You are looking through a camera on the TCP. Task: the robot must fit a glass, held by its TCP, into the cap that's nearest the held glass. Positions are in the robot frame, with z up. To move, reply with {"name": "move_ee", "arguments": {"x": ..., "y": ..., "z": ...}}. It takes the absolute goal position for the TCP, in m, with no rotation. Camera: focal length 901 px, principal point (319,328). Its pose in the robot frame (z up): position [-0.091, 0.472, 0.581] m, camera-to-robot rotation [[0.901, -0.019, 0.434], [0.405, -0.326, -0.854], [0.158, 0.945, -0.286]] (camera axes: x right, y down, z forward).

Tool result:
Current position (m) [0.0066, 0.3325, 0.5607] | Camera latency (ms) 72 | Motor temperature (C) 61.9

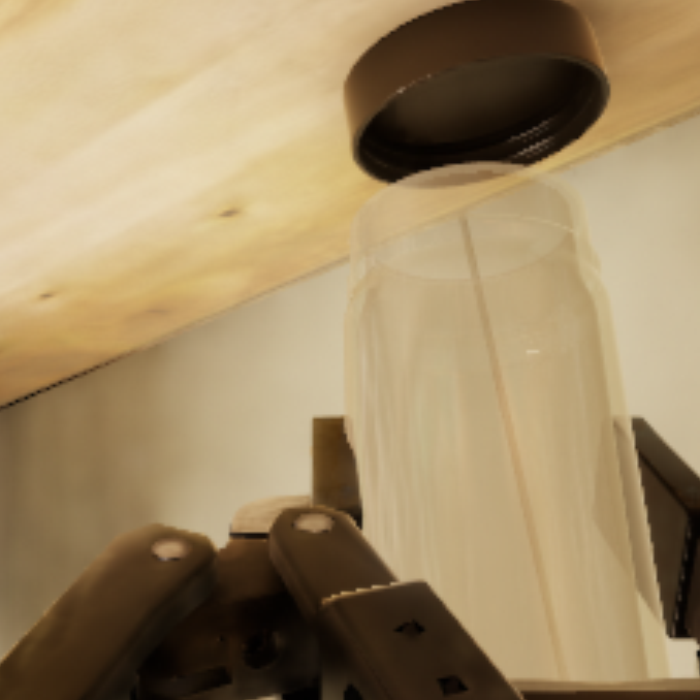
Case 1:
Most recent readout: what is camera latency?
72 ms
